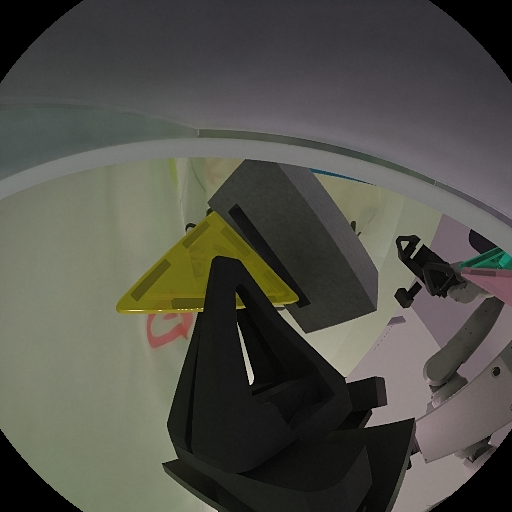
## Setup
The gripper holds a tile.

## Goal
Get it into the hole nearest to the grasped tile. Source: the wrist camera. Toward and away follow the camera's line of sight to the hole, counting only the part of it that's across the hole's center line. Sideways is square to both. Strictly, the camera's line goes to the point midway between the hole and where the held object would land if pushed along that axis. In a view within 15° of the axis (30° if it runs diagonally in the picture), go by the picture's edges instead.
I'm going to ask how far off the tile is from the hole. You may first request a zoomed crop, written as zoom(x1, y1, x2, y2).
zoom(160, 180, 360, 380)
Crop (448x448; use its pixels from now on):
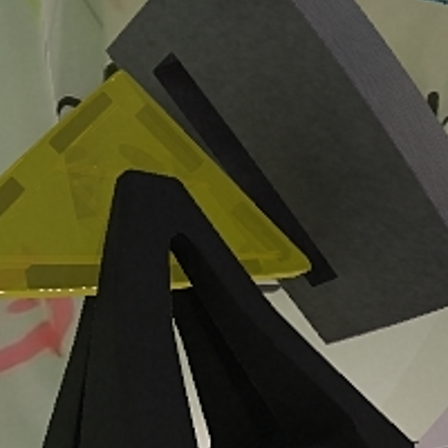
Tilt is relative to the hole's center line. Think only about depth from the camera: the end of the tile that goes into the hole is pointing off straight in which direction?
Away from the camera
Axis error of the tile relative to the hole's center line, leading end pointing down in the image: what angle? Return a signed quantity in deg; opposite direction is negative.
-13.8
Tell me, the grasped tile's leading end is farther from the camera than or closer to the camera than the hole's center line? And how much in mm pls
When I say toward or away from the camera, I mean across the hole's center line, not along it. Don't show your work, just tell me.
0.2 mm farther
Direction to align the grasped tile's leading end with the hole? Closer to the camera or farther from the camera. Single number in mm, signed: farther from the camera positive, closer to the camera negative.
-0.2
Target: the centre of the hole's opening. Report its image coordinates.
(246, 174)
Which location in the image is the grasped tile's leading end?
(216, 176)
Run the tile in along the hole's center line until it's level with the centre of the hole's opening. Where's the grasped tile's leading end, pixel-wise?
(233, 162)
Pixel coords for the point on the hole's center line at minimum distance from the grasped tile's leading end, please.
(229, 190)
